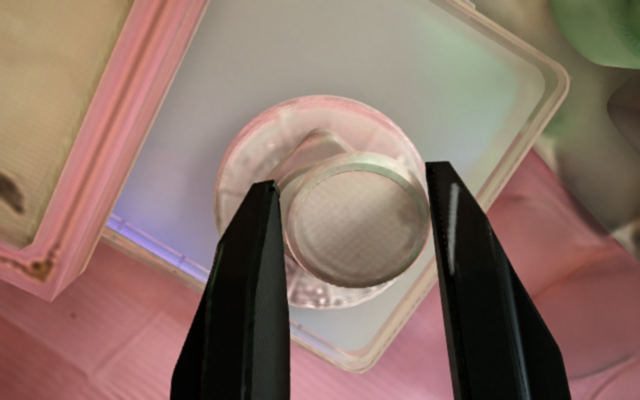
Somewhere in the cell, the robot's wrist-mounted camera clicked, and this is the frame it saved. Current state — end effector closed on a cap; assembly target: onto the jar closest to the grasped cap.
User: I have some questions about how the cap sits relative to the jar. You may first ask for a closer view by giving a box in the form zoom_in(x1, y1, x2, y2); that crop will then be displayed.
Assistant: zoom_in(210, 80, 480, 350)
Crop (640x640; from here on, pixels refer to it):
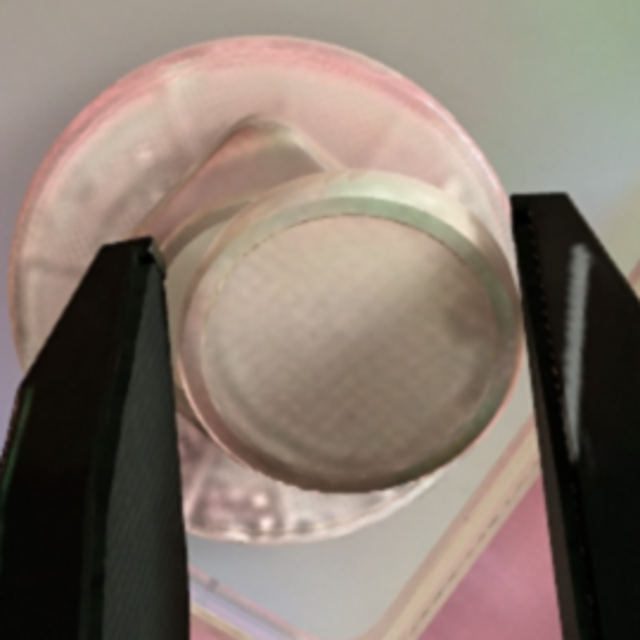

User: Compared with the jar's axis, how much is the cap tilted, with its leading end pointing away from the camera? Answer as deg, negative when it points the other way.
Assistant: -4

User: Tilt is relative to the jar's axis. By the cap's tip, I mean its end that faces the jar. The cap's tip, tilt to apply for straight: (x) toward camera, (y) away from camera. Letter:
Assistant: y

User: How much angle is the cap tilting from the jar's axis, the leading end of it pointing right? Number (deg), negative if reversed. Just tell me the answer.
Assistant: 5

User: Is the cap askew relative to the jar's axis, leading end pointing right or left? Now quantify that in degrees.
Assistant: 5° right

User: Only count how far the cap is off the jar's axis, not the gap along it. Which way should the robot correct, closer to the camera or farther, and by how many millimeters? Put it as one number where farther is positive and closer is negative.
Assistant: +1.6 mm

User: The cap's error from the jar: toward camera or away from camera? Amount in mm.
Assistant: Toward camera, 1.6 mm.

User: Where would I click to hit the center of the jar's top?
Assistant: (266, 318)

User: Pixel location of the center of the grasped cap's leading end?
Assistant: (350, 324)

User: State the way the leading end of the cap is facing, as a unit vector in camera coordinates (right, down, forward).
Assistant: [0.10, -0.34, 0.93]

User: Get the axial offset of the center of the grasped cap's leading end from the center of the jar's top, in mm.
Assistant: 8.7

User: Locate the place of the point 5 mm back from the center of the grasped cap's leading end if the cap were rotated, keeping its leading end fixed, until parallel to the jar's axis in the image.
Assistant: (353, 341)

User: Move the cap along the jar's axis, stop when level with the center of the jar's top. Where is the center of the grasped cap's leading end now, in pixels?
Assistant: (346, 297)
